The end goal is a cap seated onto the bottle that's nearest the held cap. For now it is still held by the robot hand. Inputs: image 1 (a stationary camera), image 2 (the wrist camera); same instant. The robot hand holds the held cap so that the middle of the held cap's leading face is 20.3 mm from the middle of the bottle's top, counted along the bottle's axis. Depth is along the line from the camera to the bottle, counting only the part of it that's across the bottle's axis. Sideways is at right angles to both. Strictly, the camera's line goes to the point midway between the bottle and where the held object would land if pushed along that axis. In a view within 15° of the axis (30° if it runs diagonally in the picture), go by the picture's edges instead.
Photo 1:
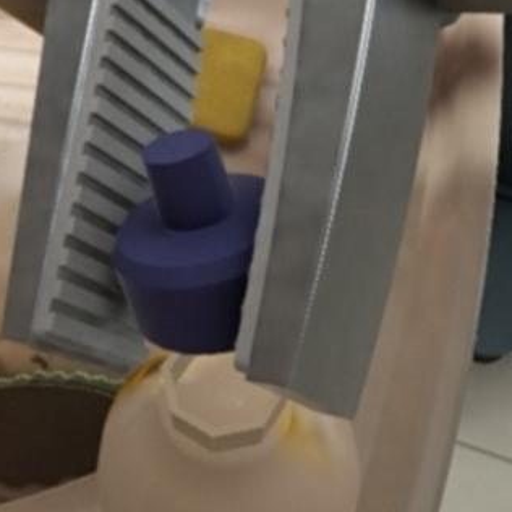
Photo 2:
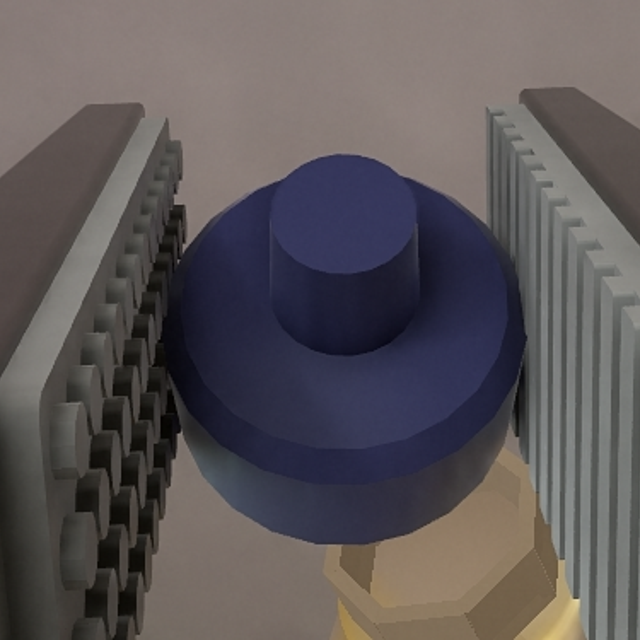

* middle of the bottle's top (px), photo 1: (223, 376)
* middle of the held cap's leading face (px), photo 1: (224, 293)
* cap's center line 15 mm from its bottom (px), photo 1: (193, 195)
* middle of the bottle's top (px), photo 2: (430, 521)
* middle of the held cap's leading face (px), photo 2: (346, 382)
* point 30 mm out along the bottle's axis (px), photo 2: (295, 269)
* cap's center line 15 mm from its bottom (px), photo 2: (344, 273)
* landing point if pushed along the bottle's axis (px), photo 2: (434, 545)
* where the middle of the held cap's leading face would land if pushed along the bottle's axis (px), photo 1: (228, 362)

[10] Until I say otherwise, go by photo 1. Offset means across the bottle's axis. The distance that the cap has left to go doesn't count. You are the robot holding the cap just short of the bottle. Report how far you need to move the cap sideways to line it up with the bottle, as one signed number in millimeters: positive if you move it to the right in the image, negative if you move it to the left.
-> -0.9 mm

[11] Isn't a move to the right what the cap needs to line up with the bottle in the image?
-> No

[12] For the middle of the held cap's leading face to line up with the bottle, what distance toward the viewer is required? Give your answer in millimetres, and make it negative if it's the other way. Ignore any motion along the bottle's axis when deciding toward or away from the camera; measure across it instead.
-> 2.3

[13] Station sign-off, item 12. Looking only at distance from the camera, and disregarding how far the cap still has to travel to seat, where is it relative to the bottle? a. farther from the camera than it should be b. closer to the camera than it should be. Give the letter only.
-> a

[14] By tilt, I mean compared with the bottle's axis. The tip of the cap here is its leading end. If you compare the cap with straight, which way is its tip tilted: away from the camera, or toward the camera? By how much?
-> Toward the camera, 24 degrees

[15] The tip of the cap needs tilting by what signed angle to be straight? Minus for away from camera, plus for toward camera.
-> -24°

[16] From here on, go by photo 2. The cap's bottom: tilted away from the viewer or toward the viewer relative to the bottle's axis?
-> away

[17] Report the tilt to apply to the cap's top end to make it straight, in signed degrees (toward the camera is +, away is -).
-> -23°
